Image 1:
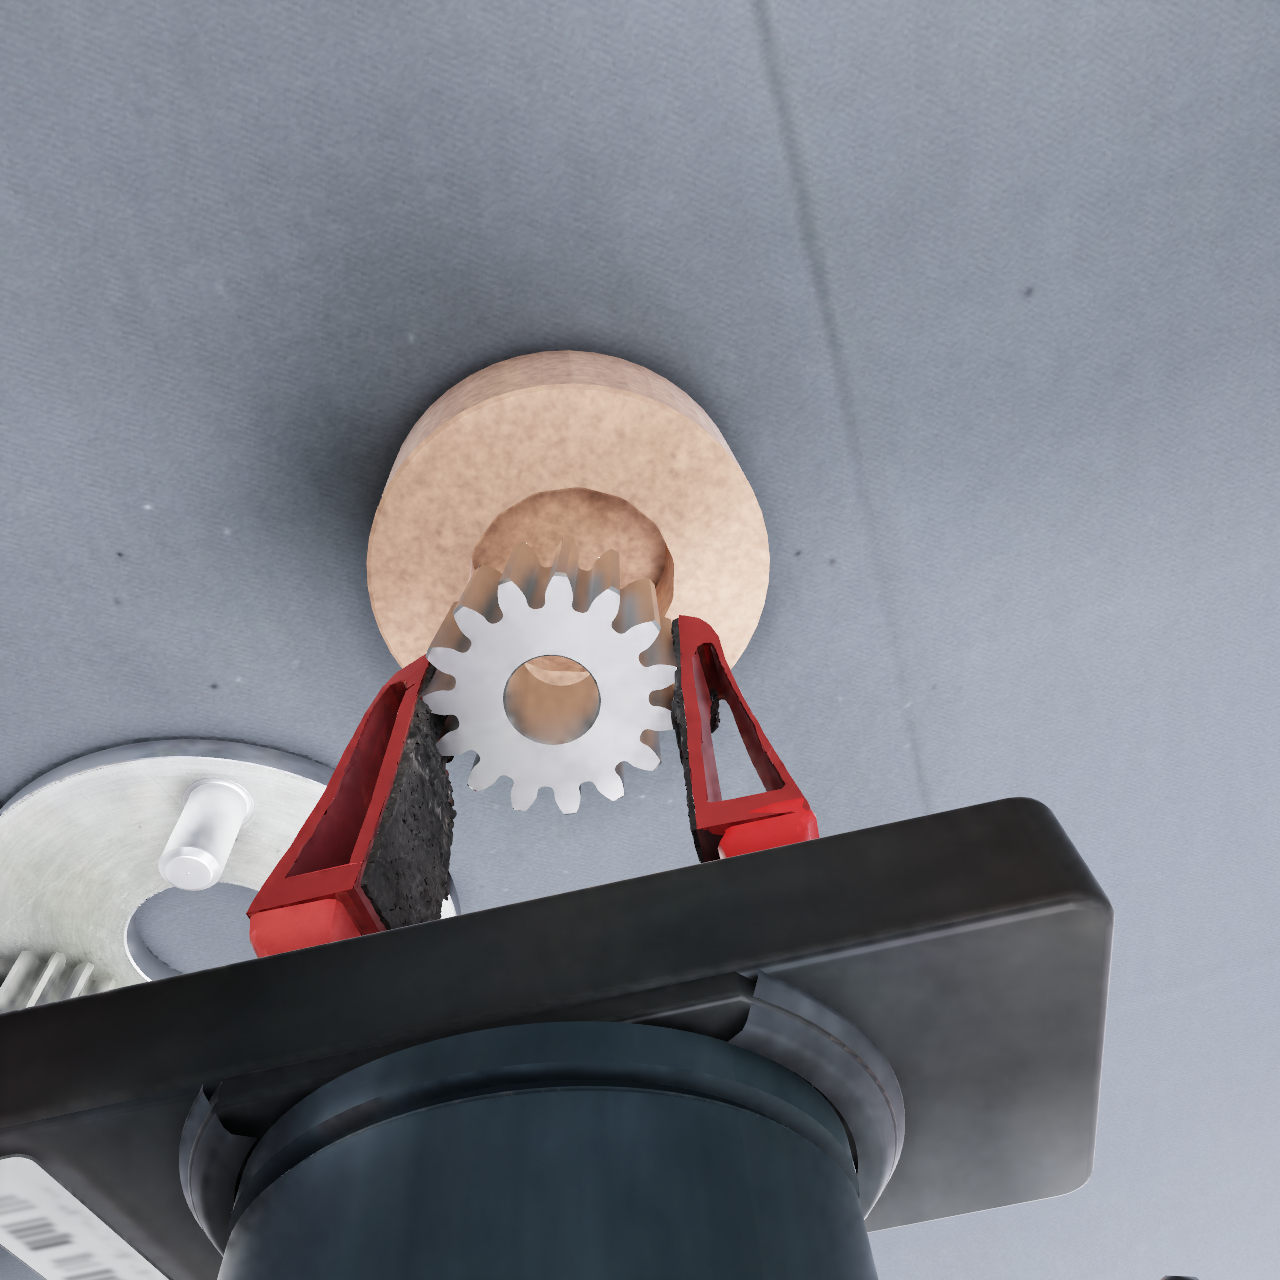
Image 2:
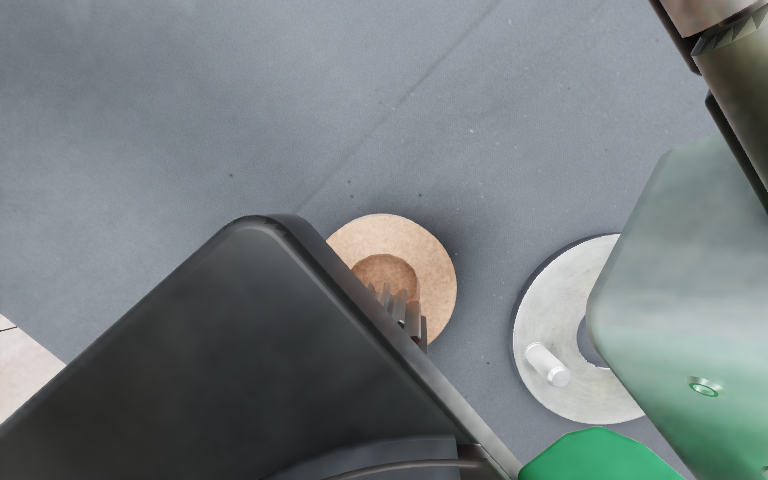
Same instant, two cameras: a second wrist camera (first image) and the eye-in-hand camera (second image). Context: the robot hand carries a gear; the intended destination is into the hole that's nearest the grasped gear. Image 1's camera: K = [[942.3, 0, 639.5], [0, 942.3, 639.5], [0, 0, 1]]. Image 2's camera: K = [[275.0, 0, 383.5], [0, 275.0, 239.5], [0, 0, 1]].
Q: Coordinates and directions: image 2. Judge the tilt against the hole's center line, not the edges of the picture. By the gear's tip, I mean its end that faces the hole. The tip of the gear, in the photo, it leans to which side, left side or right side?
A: right

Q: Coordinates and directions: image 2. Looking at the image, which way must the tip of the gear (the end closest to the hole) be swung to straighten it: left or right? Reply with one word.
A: left

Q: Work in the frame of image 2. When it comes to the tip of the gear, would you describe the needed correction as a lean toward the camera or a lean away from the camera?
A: Away

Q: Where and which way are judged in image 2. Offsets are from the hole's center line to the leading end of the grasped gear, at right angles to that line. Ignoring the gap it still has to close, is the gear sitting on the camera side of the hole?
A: No

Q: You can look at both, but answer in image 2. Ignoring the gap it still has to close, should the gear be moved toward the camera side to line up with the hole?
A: Yes

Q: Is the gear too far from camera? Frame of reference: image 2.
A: Yes

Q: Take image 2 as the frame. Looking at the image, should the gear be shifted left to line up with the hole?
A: No

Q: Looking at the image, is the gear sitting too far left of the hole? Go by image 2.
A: Yes
